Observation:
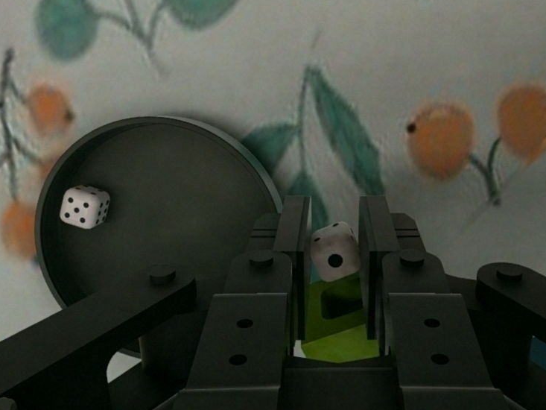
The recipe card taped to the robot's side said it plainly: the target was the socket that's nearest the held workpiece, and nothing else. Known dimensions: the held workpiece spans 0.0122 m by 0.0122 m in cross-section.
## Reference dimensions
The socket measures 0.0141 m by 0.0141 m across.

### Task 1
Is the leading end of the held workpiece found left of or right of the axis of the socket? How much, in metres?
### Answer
Right, 0.0029 m
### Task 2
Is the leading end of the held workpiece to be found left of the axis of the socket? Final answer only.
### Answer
No
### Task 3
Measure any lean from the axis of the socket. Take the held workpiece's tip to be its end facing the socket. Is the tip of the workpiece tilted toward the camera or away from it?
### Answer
toward
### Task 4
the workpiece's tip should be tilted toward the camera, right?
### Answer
no
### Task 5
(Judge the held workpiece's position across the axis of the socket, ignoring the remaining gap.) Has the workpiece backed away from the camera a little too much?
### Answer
Yes
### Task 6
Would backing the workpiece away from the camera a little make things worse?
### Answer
Yes
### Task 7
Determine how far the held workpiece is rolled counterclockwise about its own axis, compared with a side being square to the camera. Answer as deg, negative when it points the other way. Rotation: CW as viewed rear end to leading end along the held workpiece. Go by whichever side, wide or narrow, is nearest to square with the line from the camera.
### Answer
-9
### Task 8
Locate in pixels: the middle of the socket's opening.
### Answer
(344, 297)
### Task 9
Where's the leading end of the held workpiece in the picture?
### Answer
(343, 270)
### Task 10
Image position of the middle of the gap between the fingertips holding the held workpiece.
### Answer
(335, 239)
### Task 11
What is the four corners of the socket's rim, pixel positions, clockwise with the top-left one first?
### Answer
(320, 290), (366, 274), (371, 305), (321, 322)
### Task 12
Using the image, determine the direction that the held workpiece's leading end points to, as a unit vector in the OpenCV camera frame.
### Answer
[0.39, 0.87, 0.30]
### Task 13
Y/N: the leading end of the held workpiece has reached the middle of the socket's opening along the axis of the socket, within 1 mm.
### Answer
No
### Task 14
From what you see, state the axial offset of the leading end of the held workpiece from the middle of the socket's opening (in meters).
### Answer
0.0064 m
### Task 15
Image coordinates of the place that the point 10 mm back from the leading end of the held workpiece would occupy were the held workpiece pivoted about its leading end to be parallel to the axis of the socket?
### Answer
(330, 241)
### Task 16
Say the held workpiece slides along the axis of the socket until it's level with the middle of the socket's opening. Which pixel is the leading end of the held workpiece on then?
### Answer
(351, 287)
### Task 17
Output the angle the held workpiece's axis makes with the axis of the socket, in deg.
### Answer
10°
